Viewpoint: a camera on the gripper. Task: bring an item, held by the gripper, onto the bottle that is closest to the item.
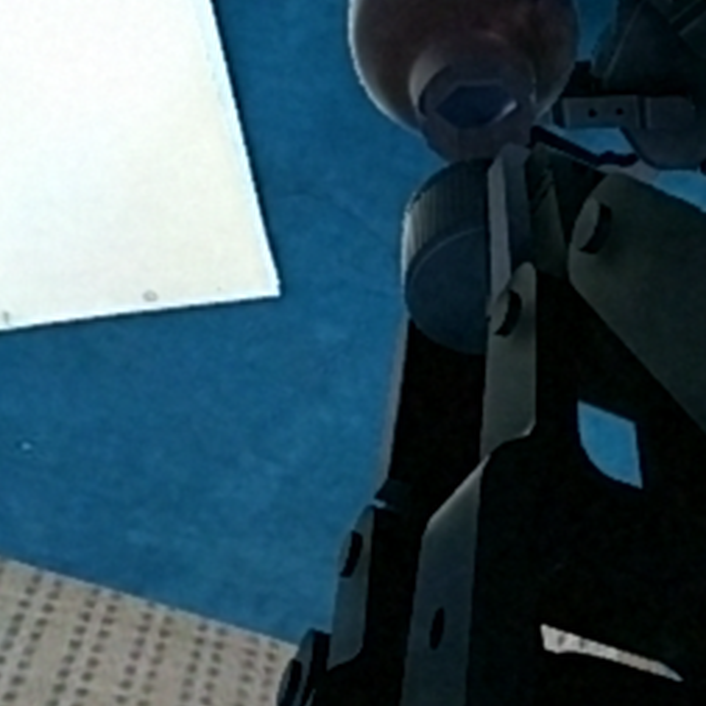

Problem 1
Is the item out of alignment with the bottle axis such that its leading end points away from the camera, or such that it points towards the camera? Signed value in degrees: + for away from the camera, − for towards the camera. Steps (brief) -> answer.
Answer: If it were straight, the item would be seen about 39° from end-on
It's seen about 38° from end-on
Its rear end leans 39 - 38 = 1° towards the camera, so its leading end points away from the camera
=> +1
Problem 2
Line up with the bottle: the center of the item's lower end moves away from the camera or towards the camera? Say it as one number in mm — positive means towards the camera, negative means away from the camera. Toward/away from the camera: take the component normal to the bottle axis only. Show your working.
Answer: Leading end at (482, 222), bottle at (478, 125)
Gap along the axis ≈ 22.7 mm
Pushed straight on, it lands at (474, 155)
Its miss has a component of 29.0 px away from the camera
Scale that way ≈ 3.88 px/mm
Offset = 29.0 / 3.88 = 7.5 mm
=> +7.5
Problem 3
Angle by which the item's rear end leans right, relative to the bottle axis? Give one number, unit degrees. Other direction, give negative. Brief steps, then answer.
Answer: Leading end at (482, 222)
10 mm back along its center line: (486, 258)
If it were straight, that would be at (487, 259)
The difference has a component of 0.6 px left
At about 5.61 px/mm, that's 0.6 / 5.61 = 0.1 mm
Its rear end leans asin(0.1 / 10) = 1° that way, so its leading end points right
=> -1
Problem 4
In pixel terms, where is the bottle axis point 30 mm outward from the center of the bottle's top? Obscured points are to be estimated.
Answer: (491, 214)
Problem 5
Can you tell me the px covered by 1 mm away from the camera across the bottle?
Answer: 4.0
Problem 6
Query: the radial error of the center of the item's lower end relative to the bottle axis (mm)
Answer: 7.7
